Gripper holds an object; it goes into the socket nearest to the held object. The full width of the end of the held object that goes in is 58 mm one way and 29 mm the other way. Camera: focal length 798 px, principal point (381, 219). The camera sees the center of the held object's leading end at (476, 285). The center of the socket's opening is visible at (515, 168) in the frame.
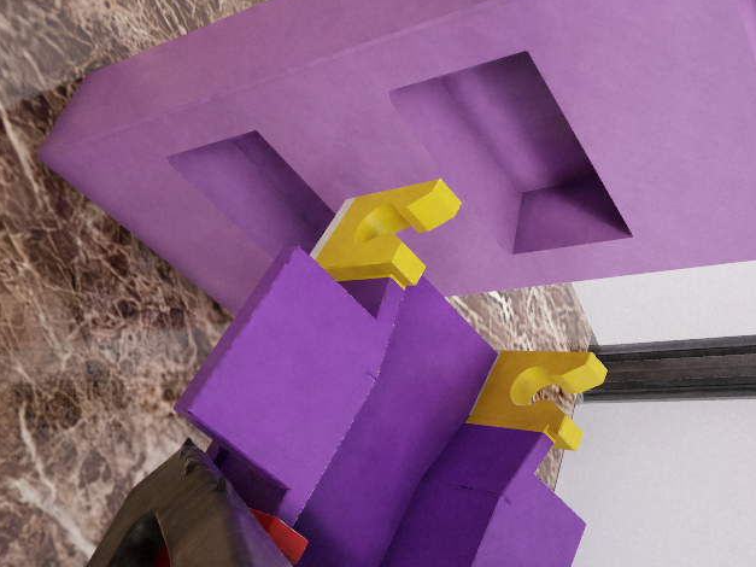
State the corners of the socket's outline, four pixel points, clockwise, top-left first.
(383, 92), (527, 50), (633, 237), (507, 255)

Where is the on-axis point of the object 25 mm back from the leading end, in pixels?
(423, 388)

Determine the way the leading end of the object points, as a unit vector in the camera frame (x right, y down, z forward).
[0.46, -0.74, 0.48]

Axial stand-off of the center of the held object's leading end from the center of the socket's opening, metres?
0.0324 m

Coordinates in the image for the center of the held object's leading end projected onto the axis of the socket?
(495, 289)

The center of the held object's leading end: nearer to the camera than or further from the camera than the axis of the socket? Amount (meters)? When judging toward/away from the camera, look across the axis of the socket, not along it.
0.0003 m nearer

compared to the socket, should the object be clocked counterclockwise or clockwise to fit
clockwise

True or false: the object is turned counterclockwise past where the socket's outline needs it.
True

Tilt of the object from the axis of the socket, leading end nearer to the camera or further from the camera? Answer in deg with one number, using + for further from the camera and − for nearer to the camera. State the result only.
-2

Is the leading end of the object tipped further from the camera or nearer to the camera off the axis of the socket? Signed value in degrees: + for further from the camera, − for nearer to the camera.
-2

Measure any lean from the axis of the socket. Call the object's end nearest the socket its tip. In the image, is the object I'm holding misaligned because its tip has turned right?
Yes

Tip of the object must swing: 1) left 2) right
1

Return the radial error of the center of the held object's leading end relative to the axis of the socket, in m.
0.0038
